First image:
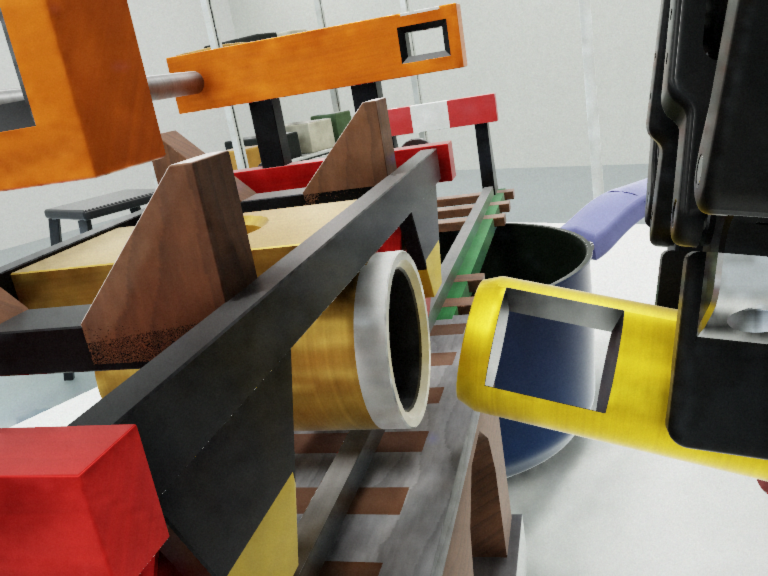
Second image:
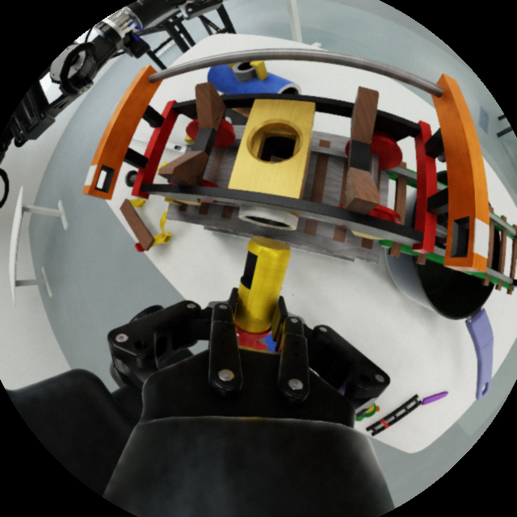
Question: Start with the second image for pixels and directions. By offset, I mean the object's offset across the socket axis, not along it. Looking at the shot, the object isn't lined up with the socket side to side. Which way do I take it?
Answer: Left
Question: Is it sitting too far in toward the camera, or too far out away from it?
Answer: Too far out away from it
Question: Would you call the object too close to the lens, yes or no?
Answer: No
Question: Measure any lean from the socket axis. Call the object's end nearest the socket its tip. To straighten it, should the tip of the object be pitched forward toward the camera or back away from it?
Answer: The tip should be pitched back away from the camera.
